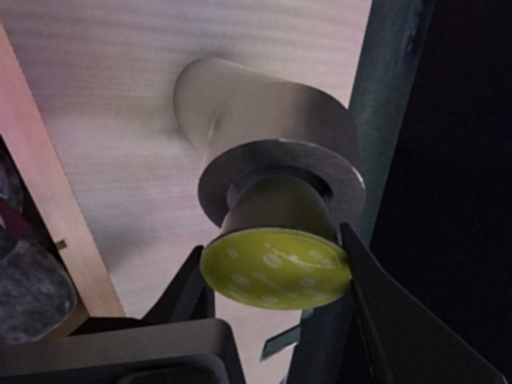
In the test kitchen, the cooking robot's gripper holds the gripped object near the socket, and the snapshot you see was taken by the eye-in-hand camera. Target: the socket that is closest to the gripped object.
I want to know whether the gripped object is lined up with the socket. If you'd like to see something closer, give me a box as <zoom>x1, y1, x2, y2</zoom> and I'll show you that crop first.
<zoom>150, 90, 420, 360</zoom>
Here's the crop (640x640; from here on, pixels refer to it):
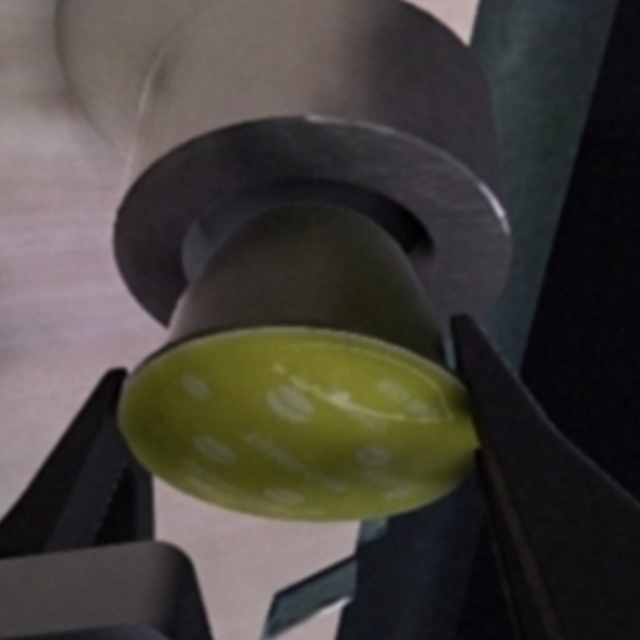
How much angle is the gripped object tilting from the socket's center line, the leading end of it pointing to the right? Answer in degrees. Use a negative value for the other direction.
+1
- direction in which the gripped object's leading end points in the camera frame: [0.08, -0.74, 0.66]
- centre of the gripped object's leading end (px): (310, 257)
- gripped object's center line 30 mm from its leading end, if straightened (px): (303, 410)
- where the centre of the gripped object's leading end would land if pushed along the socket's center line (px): (311, 234)
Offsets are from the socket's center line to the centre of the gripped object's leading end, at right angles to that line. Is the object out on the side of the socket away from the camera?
No
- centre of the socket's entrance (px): (308, 266)
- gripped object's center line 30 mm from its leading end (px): (301, 409)
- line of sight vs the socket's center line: 50 degrees
